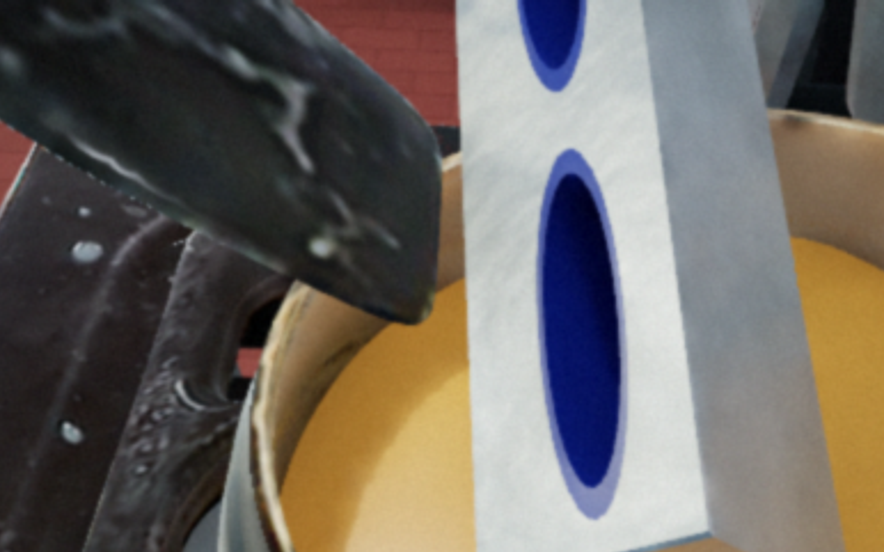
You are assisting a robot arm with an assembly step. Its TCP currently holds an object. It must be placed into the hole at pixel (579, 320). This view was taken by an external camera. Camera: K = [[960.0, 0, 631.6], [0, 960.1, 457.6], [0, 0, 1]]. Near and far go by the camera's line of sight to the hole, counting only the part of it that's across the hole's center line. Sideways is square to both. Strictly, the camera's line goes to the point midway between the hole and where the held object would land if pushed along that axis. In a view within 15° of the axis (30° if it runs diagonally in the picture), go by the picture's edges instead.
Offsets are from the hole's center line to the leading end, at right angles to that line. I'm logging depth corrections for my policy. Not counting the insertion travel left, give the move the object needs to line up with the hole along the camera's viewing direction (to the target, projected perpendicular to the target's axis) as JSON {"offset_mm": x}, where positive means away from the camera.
{"offset_mm": -25.5}

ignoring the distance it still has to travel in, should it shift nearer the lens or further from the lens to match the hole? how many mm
nearer the lens, 25.5 mm

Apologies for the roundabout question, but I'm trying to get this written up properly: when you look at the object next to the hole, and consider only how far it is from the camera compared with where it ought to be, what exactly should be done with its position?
Move it closer to the camera

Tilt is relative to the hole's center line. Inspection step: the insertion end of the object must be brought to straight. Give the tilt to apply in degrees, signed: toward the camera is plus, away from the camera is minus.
-9°
